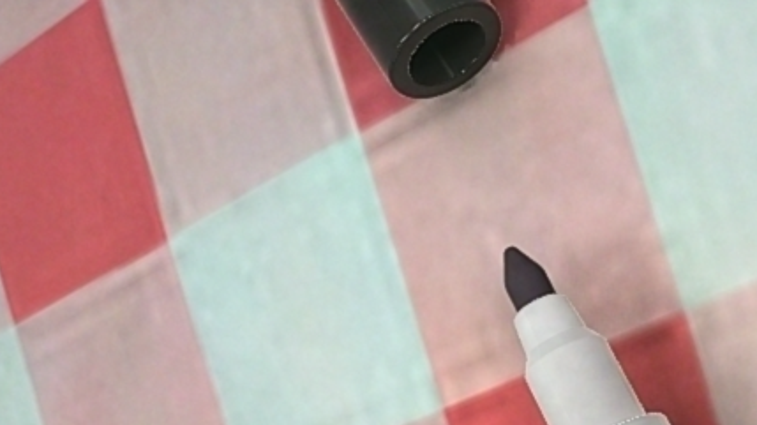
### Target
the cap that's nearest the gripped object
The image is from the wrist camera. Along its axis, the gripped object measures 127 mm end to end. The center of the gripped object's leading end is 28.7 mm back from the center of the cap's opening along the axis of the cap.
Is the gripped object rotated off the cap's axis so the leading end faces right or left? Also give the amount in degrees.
right, 7°
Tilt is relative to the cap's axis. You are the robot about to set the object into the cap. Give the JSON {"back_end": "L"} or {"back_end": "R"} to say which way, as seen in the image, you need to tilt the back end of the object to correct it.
{"back_end": "R"}
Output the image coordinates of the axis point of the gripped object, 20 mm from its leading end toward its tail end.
[584, 395]
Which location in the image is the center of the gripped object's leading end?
[508, 248]
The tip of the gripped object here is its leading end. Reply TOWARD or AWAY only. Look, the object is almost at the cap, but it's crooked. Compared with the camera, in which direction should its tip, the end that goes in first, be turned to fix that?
AWAY
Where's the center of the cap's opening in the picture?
[447, 53]
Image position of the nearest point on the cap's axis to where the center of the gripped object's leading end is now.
[570, 228]
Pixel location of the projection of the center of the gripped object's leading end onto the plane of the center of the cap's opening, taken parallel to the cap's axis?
[383, 67]
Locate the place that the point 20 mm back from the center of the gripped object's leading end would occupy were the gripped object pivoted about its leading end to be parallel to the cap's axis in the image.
[600, 381]
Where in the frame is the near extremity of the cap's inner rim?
[433, 32]
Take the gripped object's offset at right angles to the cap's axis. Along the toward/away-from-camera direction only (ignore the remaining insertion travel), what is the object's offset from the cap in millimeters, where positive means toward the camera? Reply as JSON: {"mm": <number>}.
{"mm": 5}
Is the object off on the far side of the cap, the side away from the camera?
No
